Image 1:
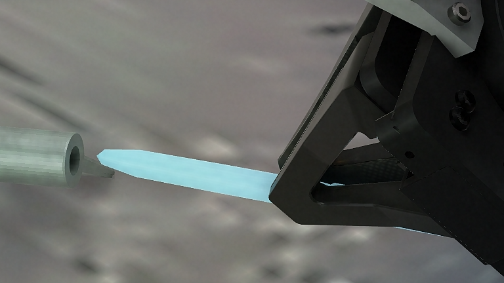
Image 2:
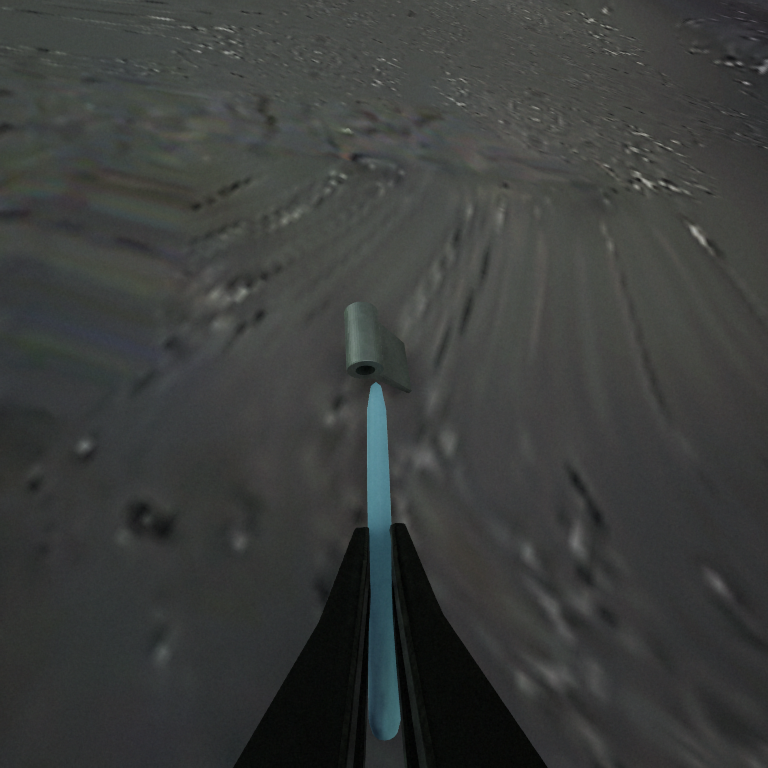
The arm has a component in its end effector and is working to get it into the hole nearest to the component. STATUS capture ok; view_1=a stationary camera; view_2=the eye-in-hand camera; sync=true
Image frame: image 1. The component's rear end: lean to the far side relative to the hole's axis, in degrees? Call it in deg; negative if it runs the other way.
1

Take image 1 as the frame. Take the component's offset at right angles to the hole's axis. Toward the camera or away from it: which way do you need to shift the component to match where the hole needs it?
Toward

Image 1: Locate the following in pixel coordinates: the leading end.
(96, 155)

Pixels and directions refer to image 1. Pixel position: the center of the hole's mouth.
(74, 160)

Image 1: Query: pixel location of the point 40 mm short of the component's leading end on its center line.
(226, 179)

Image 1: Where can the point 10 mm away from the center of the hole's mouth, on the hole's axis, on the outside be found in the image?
(106, 163)

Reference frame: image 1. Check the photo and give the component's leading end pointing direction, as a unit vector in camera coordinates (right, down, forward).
[-0.95, -0.17, 0.24]

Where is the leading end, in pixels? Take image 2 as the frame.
(375, 381)

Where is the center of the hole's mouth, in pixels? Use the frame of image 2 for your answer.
(365, 370)

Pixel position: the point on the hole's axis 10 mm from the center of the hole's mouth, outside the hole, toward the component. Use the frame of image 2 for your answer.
(366, 391)

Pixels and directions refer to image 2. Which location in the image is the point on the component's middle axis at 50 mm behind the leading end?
(379, 507)

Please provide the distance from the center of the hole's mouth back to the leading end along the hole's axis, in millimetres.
5.3 mm

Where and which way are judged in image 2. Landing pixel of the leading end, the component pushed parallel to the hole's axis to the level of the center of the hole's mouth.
(374, 371)

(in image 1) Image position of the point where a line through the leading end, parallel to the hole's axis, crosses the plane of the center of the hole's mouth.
(79, 154)

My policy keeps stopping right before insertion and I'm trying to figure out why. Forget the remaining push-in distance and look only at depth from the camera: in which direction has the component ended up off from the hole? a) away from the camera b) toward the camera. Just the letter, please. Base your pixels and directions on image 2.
a
